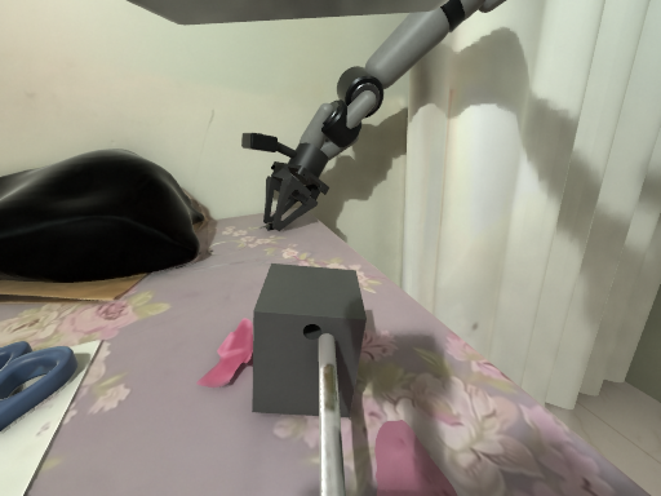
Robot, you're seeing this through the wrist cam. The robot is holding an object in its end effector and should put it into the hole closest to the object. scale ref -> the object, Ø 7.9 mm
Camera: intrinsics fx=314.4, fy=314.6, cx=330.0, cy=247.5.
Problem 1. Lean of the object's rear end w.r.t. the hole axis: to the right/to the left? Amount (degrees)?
right, 1°

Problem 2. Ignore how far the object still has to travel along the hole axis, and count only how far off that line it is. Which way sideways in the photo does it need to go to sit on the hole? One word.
left

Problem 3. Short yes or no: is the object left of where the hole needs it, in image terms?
No

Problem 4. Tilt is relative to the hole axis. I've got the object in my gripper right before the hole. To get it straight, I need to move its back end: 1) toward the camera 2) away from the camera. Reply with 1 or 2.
1
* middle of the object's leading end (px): [326, 339]
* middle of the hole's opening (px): [312, 331]
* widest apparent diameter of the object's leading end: 16 px
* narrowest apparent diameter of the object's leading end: 12 px
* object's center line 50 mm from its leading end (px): [330, 437]
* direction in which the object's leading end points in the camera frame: [-0.04, -0.43, 0.90]
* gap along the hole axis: 0.0058 m
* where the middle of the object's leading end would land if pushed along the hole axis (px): [326, 332]
